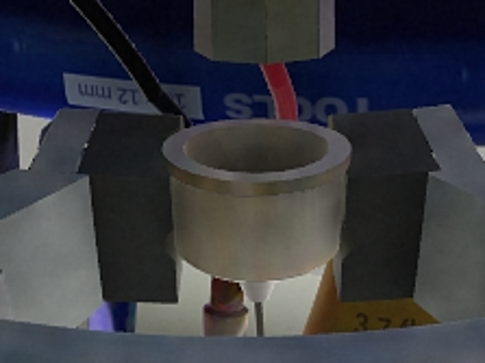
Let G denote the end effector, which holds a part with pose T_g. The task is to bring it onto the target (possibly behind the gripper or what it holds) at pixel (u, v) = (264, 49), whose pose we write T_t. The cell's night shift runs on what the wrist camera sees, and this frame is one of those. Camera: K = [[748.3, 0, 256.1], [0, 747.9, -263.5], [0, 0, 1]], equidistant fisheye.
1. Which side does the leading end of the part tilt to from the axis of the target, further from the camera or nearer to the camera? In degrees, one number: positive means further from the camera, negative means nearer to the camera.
-2
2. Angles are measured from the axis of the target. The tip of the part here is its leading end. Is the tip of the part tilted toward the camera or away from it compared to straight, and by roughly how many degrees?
Toward the camera, 2°
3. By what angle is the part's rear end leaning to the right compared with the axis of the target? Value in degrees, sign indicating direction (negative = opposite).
-1
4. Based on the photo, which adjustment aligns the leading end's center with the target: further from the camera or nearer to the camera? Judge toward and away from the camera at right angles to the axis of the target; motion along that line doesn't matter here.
Nearer
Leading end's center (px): (256, 146)
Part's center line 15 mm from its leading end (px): (257, 266)
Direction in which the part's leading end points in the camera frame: [0.00, -0.98, 0.19]
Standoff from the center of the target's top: 1.1 cm
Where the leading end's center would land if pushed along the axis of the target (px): (254, 44)
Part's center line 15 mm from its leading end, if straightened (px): (259, 268)
